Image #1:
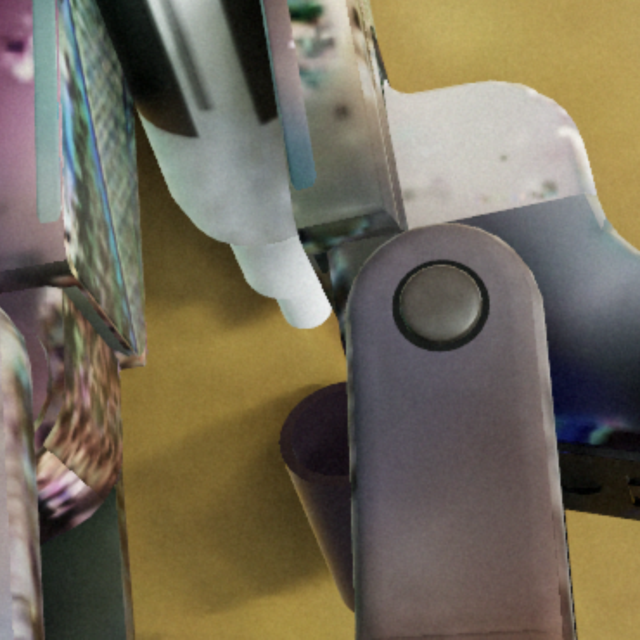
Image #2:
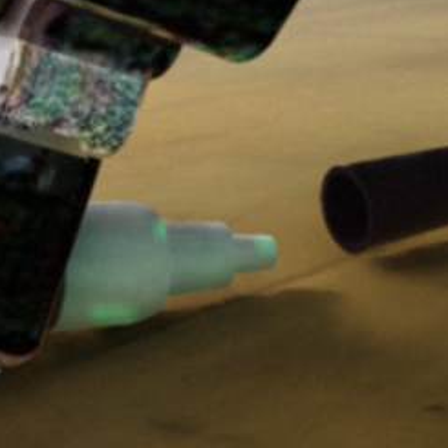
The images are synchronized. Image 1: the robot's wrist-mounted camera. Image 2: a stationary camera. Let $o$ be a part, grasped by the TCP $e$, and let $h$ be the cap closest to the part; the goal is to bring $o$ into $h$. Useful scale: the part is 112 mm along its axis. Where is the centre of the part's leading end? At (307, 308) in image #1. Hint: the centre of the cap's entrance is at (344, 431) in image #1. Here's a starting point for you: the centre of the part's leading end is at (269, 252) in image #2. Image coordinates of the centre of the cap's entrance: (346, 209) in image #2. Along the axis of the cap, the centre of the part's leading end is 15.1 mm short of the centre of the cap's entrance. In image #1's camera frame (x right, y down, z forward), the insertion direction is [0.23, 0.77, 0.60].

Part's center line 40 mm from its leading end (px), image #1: (214, 27)

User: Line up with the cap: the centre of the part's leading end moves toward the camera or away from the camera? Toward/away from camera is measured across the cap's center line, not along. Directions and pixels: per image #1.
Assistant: Toward

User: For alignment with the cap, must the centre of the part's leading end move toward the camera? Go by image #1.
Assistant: Yes

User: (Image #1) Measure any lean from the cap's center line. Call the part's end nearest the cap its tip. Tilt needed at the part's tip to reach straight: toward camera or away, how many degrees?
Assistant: Toward, 9°

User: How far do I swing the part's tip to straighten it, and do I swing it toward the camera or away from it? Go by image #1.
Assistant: 9°, toward the camera
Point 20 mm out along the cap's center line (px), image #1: (301, 299)
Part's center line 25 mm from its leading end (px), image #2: (117, 262)
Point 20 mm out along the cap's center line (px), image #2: (238, 235)
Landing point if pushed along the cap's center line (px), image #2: (348, 232)
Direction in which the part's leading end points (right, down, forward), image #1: [0.20, 0.67, 0.72]
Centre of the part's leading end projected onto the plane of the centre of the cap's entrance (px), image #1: (339, 406)

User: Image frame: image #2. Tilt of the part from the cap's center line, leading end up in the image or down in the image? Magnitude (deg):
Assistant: Down, 9 deg

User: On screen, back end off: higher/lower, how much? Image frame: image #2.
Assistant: Higher, 9°
